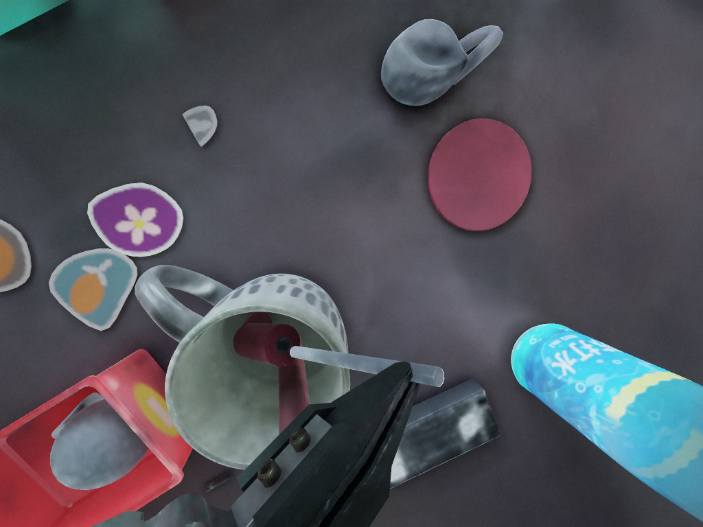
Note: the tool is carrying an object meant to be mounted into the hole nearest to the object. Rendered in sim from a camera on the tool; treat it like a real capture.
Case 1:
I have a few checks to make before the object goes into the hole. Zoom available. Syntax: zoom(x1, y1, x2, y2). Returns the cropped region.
zoom(250, 300, 350, 400)
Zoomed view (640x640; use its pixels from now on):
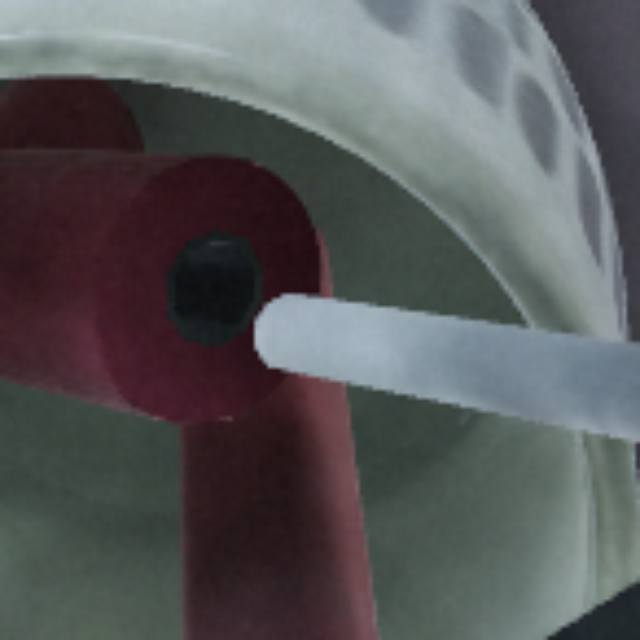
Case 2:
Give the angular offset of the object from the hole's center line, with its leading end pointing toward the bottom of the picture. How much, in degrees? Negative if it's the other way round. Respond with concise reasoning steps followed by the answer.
Leading end at (281, 330)
30 mm back along its center line: (491, 367)
If it were straight, that would be at (497, 365)
The difference has a component of 2.3 px toward the bottom of the picture
At about 13.77 px/mm, that's 2.3 / 13.77 = 0.2 mm
Its rear end leans asin(0.2 / 30) = 0° that way
Final answer: 0
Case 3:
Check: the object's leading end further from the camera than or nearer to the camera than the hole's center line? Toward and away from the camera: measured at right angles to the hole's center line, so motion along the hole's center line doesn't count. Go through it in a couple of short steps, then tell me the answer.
Leading end at (281, 330), hole at (214, 288)
Gap along the axis ≈ 8.3 mm
Pushed straight in, it lands at (232, 322)
Its miss has a component of 24.0 px further from the camera
Scale that way ≈ 9.37 px/mm
Offset = 24.0 / 9.37 = 2.6 mm
Final answer: further
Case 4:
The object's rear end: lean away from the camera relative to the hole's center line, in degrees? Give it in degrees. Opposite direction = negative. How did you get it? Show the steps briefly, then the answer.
If it were straight, the object would be seen about 34° from end-on
It's seen about 33° from end-on
Its rear end leans 34 - 33 = 1° nearer to the camera, so its leading end points further from the camera
Final answer: -1
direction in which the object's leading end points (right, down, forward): [-0.68, 0.13, 0.72]
